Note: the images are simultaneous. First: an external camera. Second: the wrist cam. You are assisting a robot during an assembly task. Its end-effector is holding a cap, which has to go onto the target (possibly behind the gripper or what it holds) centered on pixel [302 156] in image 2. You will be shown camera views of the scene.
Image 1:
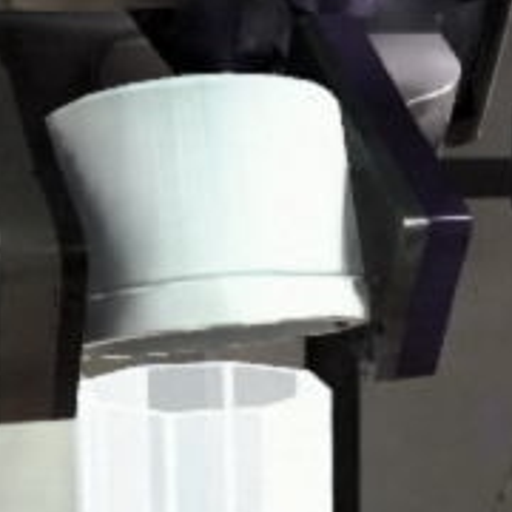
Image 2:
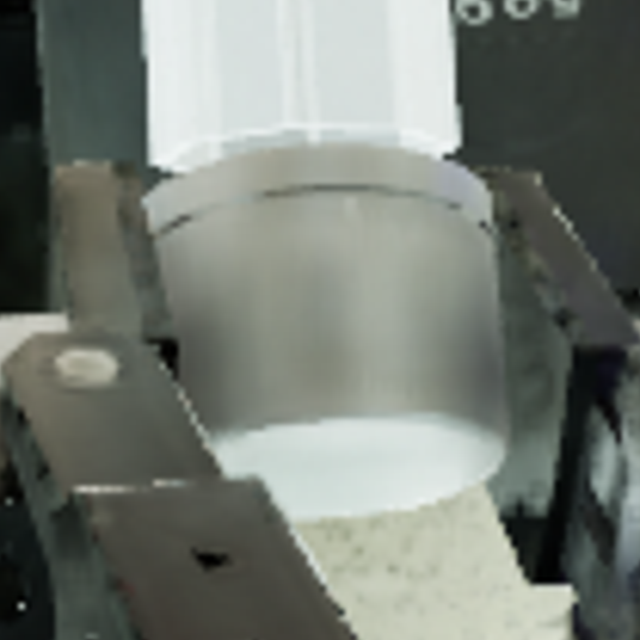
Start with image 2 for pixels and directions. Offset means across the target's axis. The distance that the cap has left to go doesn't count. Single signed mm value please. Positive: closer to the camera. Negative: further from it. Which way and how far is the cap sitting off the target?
-3

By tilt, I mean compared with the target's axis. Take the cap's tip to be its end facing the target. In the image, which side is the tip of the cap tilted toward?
Left

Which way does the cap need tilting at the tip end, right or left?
Right

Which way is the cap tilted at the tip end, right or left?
Left

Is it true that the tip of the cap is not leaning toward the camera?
Yes

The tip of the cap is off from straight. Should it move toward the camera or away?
toward
